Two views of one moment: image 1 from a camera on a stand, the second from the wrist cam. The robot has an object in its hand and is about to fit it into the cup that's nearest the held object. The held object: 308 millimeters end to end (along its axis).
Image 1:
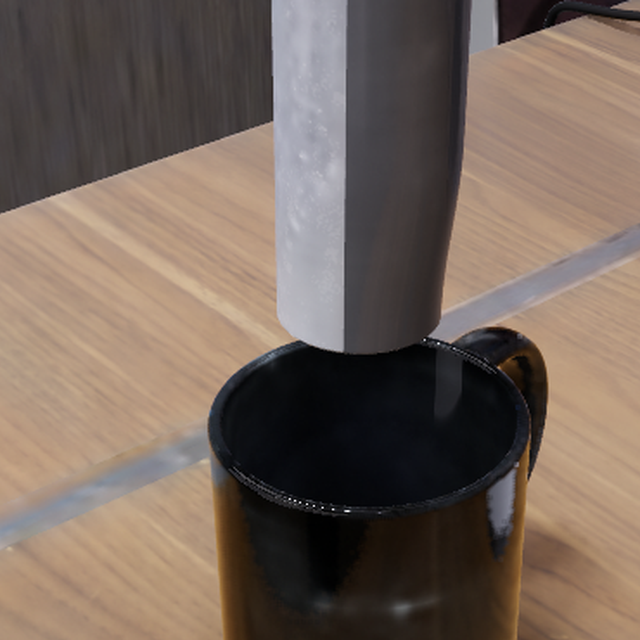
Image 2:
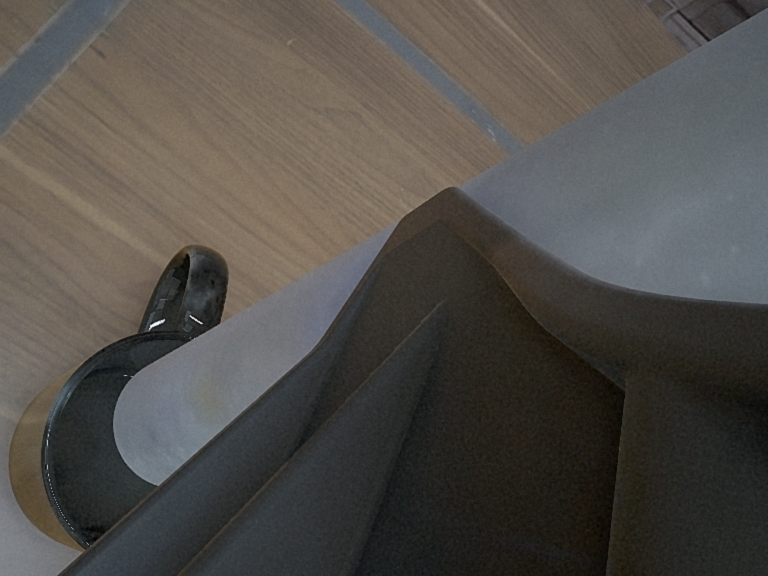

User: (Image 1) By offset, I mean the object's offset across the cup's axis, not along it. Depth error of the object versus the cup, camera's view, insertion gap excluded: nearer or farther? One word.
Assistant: farther
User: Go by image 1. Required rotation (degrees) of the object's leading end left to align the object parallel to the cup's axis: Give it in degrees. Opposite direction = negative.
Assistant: -1
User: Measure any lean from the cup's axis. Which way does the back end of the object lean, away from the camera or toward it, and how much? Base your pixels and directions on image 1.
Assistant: Away from the camera, 2 degrees.
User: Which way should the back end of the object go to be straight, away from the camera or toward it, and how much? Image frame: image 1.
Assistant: Toward the camera, 2 degrees.
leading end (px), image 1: (359, 314)
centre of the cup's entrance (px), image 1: (369, 413)
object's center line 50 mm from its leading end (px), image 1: (362, 148)
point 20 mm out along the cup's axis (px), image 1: (369, 354)
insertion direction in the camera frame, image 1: [-0.02, 0.82, 0.57]
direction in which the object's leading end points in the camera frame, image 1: [-0.04, 0.84, 0.55]
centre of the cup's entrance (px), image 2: (171, 446)
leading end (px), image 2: (179, 421)
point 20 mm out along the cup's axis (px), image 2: (188, 444)
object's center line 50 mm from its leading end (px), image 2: (233, 405)
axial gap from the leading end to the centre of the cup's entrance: 27.3 mm
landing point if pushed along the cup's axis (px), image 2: (157, 426)
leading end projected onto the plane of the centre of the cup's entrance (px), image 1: (359, 395)
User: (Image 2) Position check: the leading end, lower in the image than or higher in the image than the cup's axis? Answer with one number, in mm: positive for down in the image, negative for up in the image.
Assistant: -8.3
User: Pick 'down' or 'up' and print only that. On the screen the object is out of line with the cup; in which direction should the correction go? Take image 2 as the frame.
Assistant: down
